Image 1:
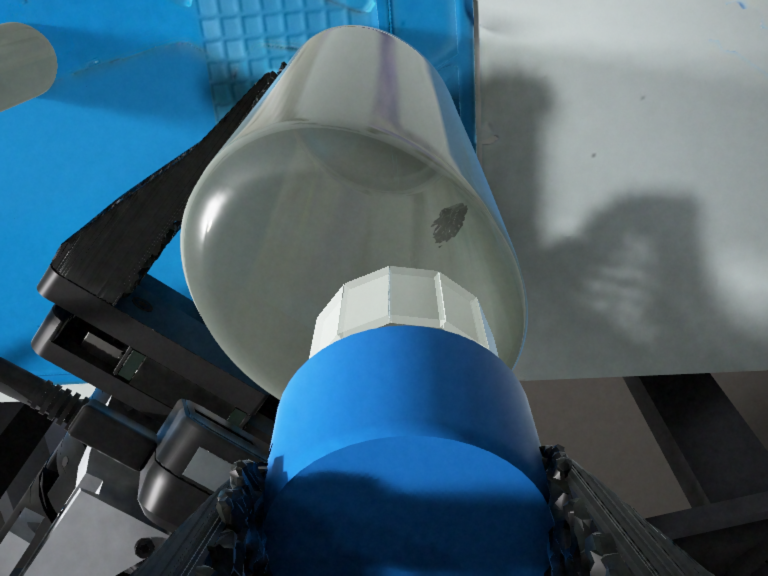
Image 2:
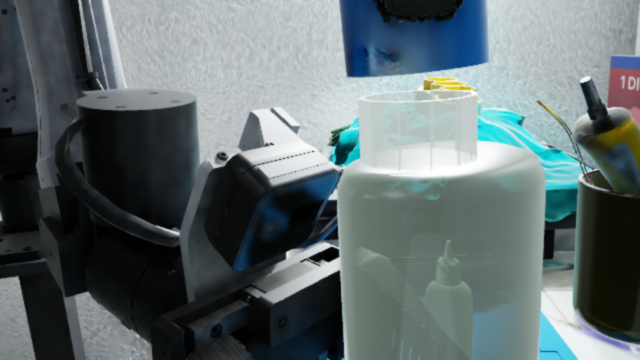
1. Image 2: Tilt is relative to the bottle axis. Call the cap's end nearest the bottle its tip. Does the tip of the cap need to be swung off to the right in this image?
No.

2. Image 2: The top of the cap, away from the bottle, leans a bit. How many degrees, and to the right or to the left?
3° to the left
